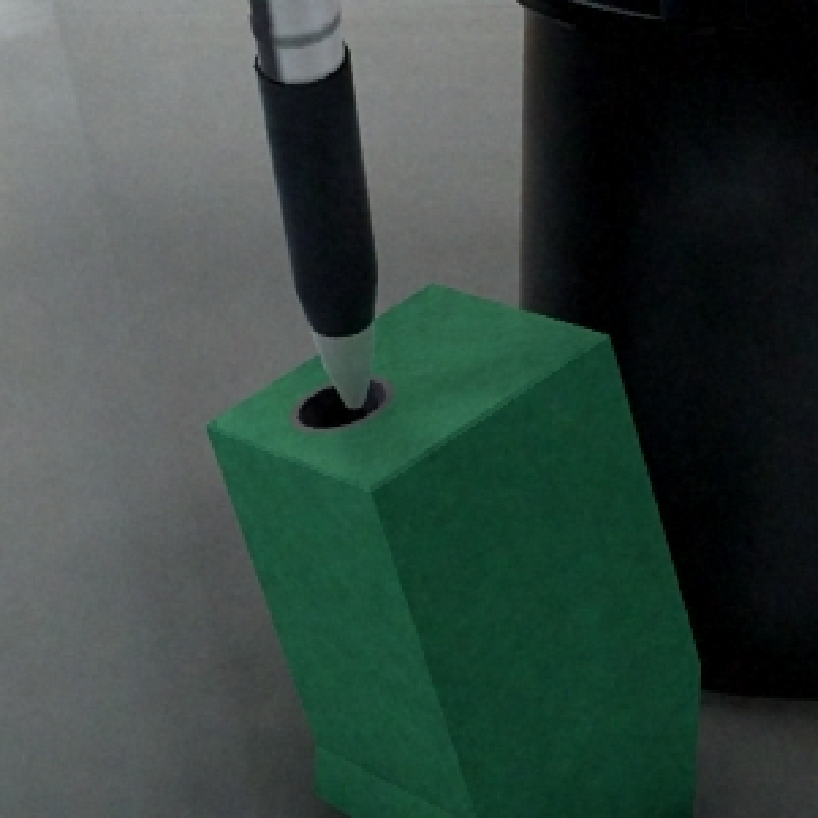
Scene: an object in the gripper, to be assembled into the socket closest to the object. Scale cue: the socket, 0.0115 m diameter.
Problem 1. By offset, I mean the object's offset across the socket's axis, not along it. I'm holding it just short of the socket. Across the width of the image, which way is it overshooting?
To the right.
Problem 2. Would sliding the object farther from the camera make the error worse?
No
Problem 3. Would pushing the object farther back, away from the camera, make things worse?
No
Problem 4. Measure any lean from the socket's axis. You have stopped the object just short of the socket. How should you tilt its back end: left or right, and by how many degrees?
Left, 7°
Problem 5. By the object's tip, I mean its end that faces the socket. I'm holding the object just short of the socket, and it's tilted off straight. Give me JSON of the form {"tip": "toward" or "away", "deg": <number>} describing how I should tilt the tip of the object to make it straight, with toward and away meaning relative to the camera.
{"tip": "toward", "deg": 14}
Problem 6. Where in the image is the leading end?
(354, 402)
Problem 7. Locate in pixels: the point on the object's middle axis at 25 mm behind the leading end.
(330, 244)
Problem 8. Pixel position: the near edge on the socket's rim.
(348, 424)
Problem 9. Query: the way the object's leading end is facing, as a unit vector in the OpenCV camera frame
[0.14, 0.76, 0.63]
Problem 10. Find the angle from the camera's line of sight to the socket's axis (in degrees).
63
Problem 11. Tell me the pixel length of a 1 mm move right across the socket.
8.0
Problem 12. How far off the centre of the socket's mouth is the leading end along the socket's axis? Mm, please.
2.0 mm
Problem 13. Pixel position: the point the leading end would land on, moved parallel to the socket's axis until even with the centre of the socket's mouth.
(359, 416)
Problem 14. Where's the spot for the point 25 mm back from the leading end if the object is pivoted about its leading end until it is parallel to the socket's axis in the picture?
(298, 225)
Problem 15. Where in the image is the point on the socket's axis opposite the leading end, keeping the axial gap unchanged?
(337, 390)
